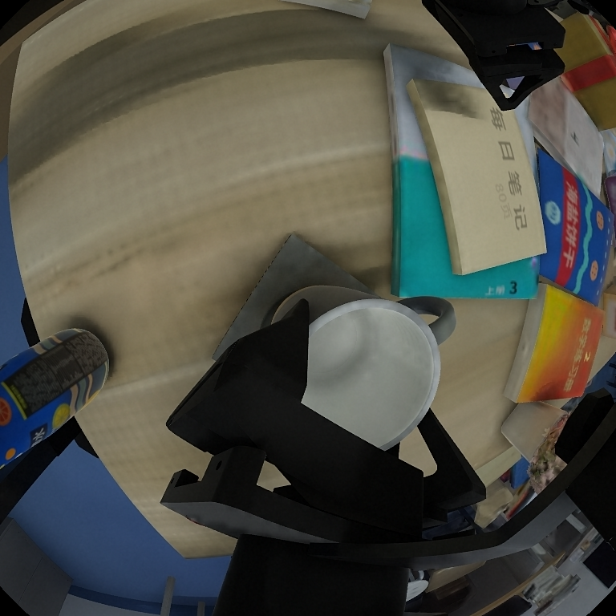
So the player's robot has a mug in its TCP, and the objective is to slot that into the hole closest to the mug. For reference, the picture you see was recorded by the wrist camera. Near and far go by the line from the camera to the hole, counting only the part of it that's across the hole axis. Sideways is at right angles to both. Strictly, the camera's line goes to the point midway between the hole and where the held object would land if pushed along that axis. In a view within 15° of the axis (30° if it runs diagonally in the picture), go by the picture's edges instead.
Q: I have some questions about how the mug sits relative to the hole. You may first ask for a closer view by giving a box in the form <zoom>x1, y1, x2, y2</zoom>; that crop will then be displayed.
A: <zoom>200, 190, 420, 410</zoom>
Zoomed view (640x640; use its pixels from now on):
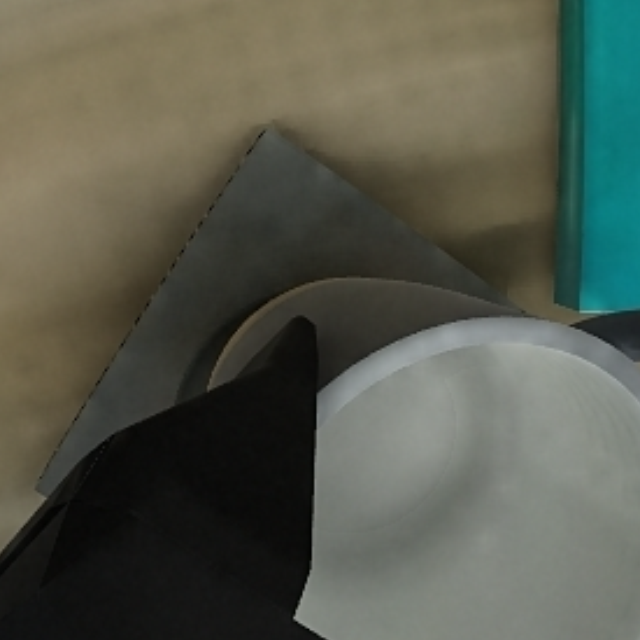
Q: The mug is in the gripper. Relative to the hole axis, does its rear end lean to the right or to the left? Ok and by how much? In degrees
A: 1 degree right
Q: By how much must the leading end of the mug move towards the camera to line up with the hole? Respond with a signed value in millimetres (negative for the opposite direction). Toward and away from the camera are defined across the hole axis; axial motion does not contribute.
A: -1
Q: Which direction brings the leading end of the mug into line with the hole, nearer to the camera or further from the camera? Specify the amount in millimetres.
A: 1 mm further
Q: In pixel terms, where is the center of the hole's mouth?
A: (315, 430)
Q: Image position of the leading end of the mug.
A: (341, 417)
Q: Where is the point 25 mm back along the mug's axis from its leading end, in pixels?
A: (362, 443)
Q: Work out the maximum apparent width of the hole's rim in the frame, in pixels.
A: 287
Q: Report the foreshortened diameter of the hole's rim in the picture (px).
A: 269
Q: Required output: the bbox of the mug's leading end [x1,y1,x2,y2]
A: [203, 277, 472, 546]
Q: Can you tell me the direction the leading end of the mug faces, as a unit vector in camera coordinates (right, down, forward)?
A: [-0.16, -0.16, 0.97]
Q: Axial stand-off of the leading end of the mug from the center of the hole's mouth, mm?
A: 6 mm
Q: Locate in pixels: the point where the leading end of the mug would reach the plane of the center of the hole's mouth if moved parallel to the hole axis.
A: (337, 411)
